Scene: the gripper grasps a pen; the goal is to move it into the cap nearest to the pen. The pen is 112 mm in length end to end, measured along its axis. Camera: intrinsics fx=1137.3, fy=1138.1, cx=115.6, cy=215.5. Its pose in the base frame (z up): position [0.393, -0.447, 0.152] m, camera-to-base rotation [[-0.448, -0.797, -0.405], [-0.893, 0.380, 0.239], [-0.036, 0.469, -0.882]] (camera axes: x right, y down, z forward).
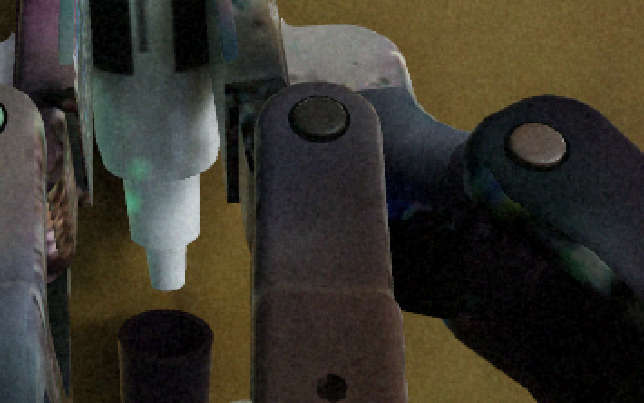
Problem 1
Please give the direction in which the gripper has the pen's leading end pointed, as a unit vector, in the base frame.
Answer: [-0.92, 0.38, -0.01]

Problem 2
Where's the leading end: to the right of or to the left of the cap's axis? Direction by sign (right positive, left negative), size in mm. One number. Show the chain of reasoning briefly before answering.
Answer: Leading end at (167, 281), cap at (165, 335)
Gap along the axis ≈ 9.4 mm
Pushed straight in, it lands at (167, 335)
Its miss has a component of 1.3 px right
Scale that way ≈ 6.66 px/mm
Offset = 1.3 / 6.66 = 0.2 mm
So: 0.2

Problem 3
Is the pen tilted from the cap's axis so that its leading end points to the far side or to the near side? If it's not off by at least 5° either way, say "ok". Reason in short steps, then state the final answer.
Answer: If it were straight, the pen would be seen about 59° from end-on
It's seen about 58° from end-on
Its rear end leans 59 - 58 = 1° to the near side, so its leading end points to the far side
So: ok

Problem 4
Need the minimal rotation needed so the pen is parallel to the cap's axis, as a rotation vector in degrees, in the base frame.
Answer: [0, 1, -4]

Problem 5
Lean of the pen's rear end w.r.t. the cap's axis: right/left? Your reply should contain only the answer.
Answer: left

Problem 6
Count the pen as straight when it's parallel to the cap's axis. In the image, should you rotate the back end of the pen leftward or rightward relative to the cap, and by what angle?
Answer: Rightward, 4°

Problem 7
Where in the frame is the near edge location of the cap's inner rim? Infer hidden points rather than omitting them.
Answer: (165, 357)

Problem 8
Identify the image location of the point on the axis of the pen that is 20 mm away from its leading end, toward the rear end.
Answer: (160, 158)

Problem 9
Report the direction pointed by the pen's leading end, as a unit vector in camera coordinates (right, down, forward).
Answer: [0.07, 0.88, 0.48]

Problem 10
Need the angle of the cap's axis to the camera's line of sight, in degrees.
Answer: 56

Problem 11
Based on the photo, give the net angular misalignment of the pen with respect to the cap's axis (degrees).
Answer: 4
